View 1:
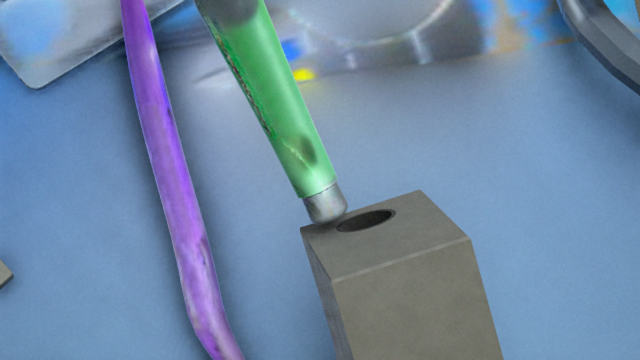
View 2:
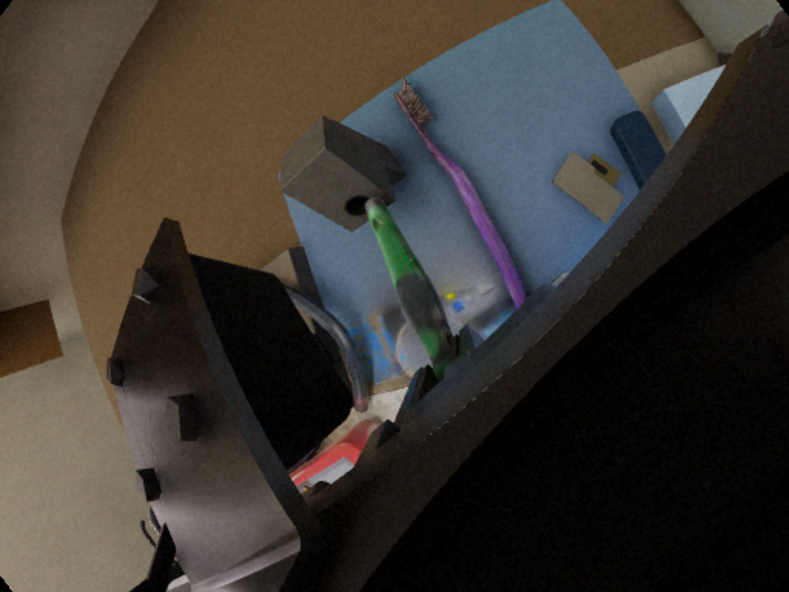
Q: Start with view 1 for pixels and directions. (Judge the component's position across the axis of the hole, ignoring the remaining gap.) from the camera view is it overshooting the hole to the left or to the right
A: to the left
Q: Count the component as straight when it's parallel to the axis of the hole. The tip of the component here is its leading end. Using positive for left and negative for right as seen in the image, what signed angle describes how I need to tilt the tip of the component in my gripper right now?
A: 9°
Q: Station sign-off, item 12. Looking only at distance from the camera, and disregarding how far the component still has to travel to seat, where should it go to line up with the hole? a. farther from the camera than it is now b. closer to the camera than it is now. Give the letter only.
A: b
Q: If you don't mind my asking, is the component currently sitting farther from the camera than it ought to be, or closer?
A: farther
